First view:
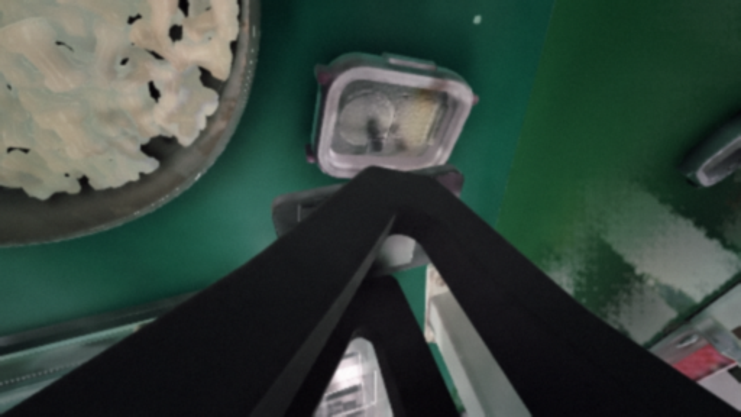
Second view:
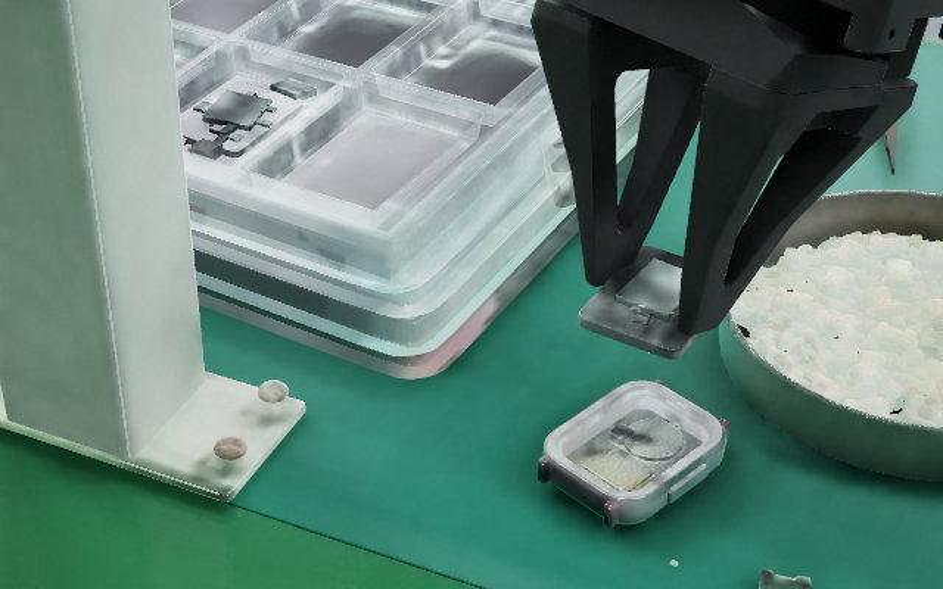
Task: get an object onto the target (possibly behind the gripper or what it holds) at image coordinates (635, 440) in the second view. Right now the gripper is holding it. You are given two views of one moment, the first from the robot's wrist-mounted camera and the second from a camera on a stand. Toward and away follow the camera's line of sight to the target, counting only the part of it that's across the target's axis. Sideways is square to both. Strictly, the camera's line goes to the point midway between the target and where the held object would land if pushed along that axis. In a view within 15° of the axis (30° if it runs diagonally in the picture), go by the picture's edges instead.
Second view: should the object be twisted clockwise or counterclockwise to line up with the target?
clockwise

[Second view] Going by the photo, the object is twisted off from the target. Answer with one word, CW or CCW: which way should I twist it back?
CW

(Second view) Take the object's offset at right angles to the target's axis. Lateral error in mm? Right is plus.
3.1 mm

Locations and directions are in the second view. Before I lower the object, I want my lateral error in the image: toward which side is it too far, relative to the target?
The right.

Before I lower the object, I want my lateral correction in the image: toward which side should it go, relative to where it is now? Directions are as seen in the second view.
The left.

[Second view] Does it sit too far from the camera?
Yes.
